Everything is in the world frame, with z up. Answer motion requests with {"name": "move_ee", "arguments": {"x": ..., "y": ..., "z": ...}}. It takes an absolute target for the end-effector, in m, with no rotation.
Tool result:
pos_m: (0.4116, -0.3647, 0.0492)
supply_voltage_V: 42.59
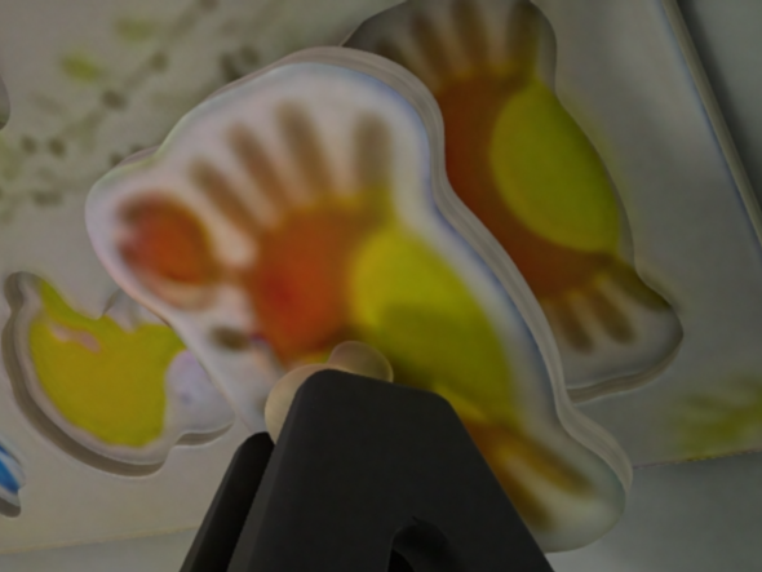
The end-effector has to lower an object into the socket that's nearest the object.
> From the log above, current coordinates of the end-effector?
(0.4116, -0.3647, 0.0492)
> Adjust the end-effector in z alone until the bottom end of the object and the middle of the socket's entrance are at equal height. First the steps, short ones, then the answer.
Now at (0.4116, -0.3647, 0.0492)
Move by (0.0000, 0.0000, -0.0321)
x: 0.4116 + 0.0000 = 0.4116
y: -0.3647 + 0.0000 = -0.3647
z: 0.0492 - 0.0321 = 0.0171
Answer: {"name": "move_ee", "arguments": {"x": 0.4116, "y": -0.3647, "z": 0.0171}}
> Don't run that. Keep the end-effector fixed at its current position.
{"name": "move_ee", "arguments": {"x": 0.4116, "y": -0.3647, "z": 0.0492}}
